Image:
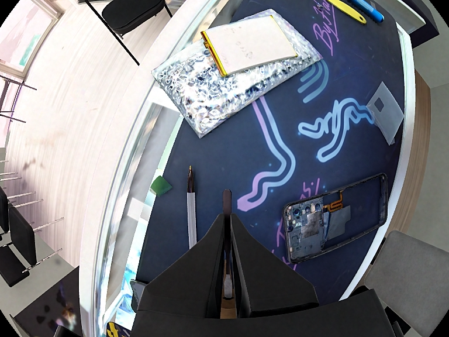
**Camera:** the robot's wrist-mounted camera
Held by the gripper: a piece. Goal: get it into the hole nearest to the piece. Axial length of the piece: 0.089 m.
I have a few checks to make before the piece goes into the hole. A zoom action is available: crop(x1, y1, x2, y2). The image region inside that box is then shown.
crop(190, 237, 290, 337)
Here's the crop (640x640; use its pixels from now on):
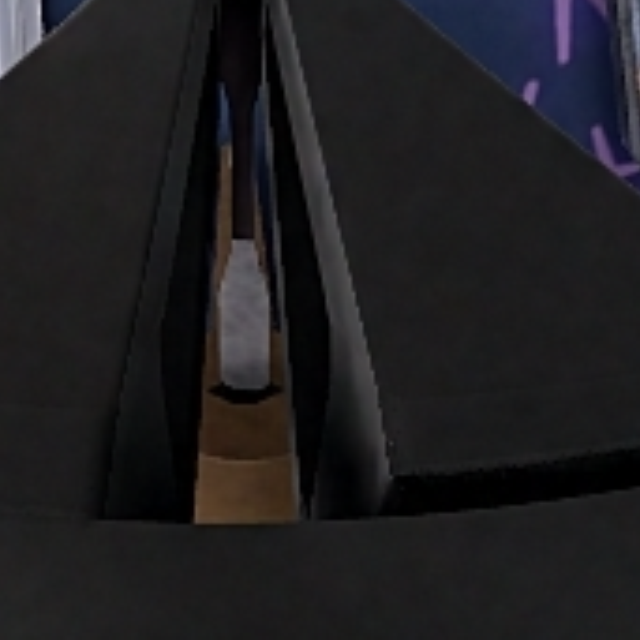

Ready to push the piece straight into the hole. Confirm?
Yes. It's lined up and straight, so guide it straight in.

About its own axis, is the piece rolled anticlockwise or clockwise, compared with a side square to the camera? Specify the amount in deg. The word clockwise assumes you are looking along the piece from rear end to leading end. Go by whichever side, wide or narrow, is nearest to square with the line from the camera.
Hard to tell from this view: probably between 16.0° clockwise and 13.0° anticlockwise. A closer look or another angle would help.
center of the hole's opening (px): (245,390)
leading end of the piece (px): (244,388)
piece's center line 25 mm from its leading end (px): (243,239)
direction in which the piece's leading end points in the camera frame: [0.01, 1.00, 0.06]

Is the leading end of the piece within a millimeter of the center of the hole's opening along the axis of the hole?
yes
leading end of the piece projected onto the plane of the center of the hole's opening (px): (244,389)
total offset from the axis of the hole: 0.2 mm
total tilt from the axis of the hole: 0.8°
